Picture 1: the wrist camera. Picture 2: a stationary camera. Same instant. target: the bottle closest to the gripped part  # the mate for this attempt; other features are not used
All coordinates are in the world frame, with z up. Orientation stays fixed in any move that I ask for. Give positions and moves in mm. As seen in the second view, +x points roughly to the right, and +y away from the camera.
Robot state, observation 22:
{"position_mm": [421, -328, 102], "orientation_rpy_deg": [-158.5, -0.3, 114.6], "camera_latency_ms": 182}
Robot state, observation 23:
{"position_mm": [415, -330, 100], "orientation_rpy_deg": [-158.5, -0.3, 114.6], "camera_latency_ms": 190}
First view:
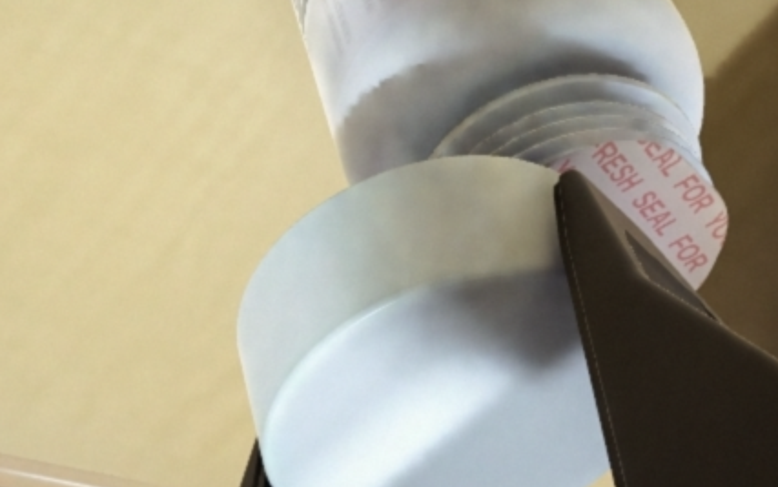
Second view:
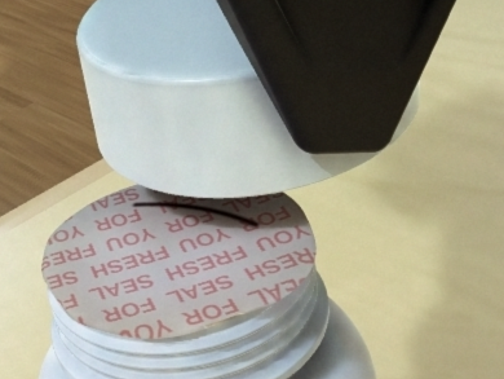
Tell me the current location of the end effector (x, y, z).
[415, -330, 100]

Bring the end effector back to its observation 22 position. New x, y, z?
[421, -328, 102]
